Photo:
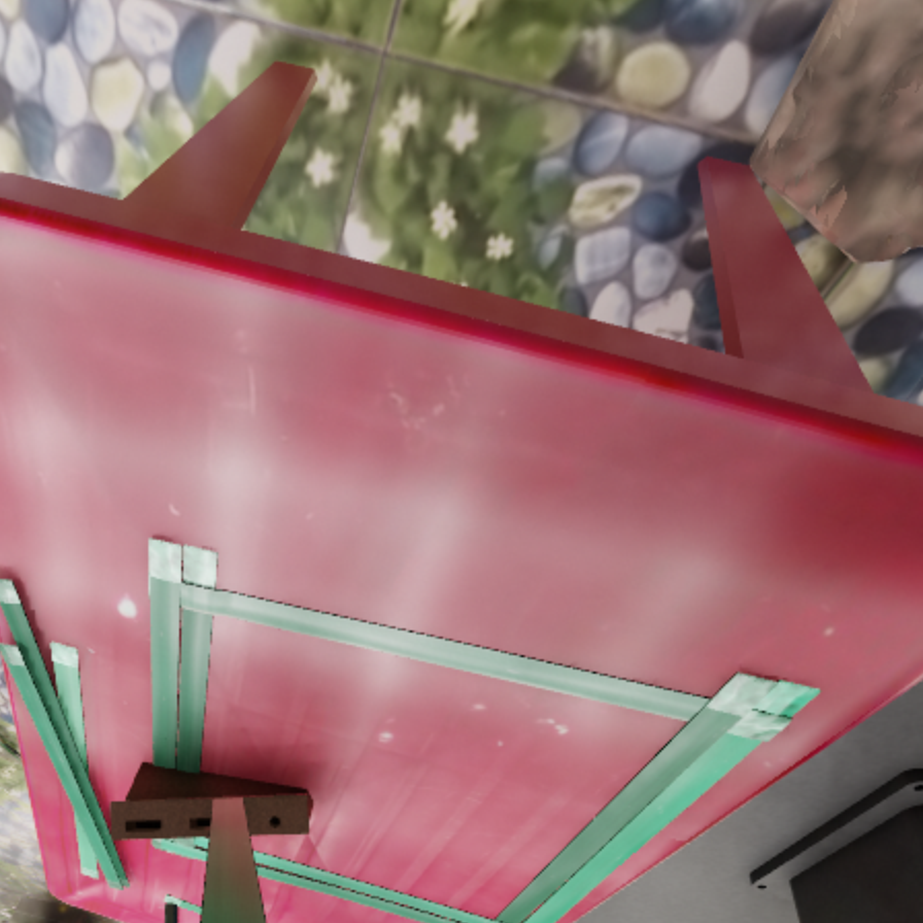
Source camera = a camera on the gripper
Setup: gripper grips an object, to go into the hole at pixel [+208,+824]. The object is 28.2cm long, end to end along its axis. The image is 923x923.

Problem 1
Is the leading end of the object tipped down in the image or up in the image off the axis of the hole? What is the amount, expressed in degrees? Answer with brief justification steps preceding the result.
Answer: Leading end at (227, 799)
50 mm back along its center line: (228, 816)
If it were straight, that would be at (218, 801)
The difference has a component of 15.7 px down in the image
At about 2.25 px/mm, that's 15.7 / 2.25 = 7.0 mm
Its tail end leans asin(7.0 / 50) = 8° that way, so its leading end points up in the image
Final answer: up, 8 deg
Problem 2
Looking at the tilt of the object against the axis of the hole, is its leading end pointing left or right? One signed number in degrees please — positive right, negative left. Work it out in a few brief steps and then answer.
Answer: Leading end at (227, 799)
50 mm back along its center line: (228, 816)
If it were straight, that would be at (218, 801)
The difference has a component of 9.9 px right
At about 2.23 px/mm, that's 9.9 / 2.23 = 4.4 mm
Its tail end leans asin(4.4 / 50) = 5° that way, so its leading end points left
Final answer: -5
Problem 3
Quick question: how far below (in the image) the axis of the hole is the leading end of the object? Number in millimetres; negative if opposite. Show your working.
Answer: Leading end at (227, 799), hole at (208, 824)
Gap along the axis ≈ 27.3 mm
Pushed straight in, it lands at (232, 798)
Its miss has a component of 25.5 px up in the image
Scale that way ≈ 1.79 px/mm
Offset = 25.5 / 1.79 = 14.2 mm
Final answer: -14.2
